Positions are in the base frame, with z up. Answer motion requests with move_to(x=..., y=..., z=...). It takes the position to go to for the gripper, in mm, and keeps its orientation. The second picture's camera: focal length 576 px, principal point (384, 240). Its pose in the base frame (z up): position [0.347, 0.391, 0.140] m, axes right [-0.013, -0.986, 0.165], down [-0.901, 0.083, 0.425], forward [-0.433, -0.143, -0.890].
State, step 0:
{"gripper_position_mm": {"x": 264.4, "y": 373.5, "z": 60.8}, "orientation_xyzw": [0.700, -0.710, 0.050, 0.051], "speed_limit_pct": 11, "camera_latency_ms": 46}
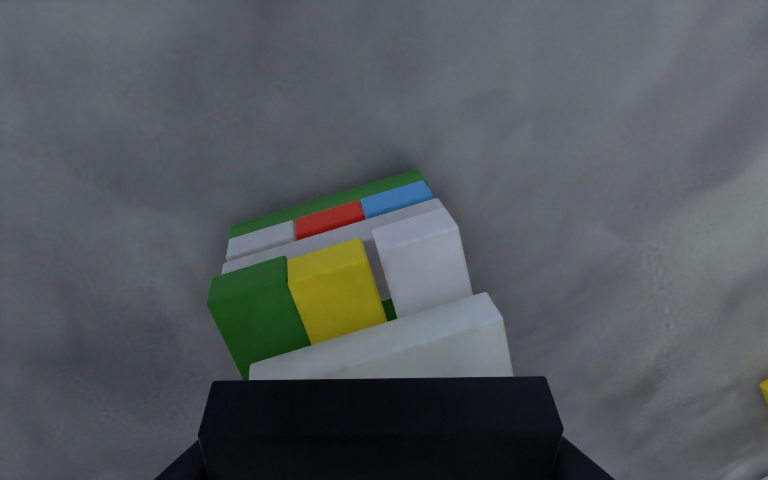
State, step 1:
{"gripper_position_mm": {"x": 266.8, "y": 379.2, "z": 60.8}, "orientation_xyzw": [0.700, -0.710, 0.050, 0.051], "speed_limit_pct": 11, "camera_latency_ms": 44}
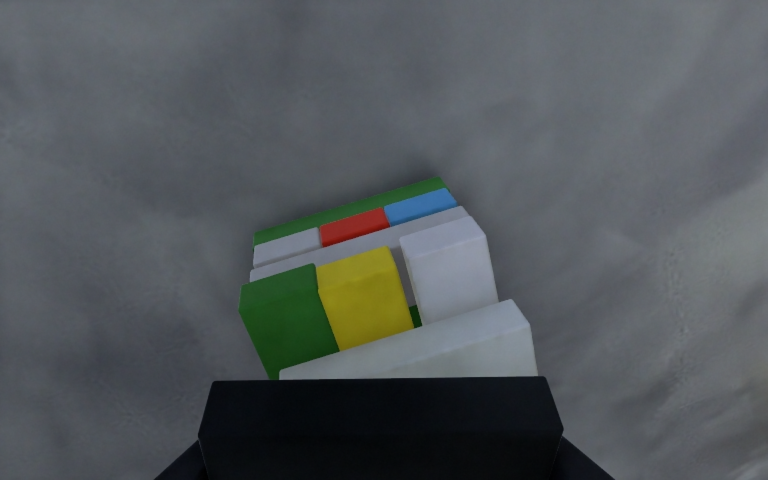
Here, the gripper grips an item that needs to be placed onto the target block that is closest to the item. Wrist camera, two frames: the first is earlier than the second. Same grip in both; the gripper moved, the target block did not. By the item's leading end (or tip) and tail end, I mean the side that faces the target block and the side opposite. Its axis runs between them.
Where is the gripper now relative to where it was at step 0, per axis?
{"x": 2.4, "y": 5.7, "z": 0.0}

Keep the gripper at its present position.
move_to(x=266.8, y=379.2, z=60.8)
